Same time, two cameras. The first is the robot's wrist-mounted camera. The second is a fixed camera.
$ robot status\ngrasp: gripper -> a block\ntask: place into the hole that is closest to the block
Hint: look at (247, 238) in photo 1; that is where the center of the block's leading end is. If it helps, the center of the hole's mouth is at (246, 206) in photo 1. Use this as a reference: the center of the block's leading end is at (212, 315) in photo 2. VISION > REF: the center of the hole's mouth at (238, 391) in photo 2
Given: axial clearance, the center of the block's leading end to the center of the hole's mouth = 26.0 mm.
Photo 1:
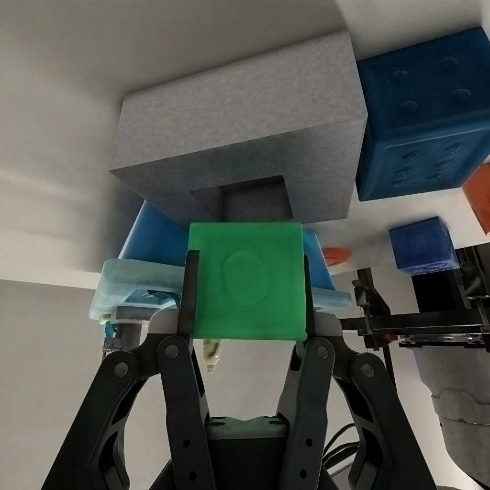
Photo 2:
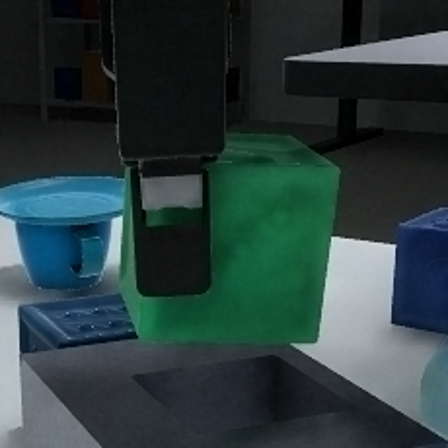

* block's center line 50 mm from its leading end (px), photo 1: (246, 329)
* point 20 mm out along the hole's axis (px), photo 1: (246, 235)
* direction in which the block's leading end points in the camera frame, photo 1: [0.02, -0.96, 0.28]
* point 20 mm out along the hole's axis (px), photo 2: (239, 332)
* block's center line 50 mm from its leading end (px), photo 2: (226, 158)
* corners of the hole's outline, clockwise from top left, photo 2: (129, 375), (275, 354), (358, 408), (195, 435)
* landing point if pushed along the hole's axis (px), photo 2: (211, 392)
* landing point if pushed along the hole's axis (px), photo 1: (247, 199)
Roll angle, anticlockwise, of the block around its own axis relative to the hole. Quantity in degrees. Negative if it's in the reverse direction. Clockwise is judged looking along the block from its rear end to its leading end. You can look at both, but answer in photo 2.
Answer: -14
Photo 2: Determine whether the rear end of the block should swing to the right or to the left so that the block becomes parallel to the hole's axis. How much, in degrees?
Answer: left, 4°
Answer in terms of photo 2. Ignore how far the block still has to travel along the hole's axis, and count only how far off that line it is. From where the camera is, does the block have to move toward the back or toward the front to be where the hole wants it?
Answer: back
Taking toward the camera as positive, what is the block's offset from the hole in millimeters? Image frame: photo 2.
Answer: 1 mm
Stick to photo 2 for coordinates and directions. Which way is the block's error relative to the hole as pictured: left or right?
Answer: Left
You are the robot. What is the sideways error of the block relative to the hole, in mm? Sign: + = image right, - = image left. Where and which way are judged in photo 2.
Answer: -9 mm
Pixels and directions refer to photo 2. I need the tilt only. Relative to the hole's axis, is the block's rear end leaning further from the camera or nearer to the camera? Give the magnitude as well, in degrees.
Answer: nearer, 1°
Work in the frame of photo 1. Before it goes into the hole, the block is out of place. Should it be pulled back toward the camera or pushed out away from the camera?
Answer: Pushed out
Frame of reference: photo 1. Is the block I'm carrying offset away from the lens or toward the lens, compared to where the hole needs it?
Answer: It's offset toward the lens.
